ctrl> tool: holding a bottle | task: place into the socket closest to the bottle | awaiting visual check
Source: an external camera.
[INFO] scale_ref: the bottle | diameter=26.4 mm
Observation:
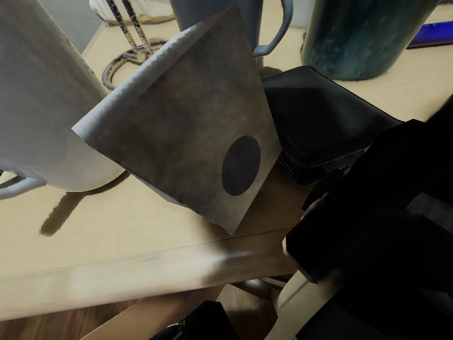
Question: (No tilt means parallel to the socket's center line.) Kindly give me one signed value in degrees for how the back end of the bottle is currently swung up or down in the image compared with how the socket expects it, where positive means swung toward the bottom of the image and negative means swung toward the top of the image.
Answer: +17°
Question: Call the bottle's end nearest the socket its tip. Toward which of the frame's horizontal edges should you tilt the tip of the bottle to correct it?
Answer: Toward the bottom edge
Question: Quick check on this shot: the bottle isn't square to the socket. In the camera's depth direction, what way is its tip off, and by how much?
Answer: Away from the camera, 4°
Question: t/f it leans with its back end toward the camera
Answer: true
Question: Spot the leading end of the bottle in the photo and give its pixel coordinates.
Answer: [319, 191]
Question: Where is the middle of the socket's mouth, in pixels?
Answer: [243, 166]
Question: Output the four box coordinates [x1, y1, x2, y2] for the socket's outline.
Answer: [221, 135, 260, 195]
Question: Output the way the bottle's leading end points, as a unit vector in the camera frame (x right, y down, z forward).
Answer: [-0.56, -0.52, 0.65]
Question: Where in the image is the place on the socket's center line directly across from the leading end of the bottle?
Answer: [319, 190]
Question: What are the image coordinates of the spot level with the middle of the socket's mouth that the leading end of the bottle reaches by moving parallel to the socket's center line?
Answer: [243, 167]
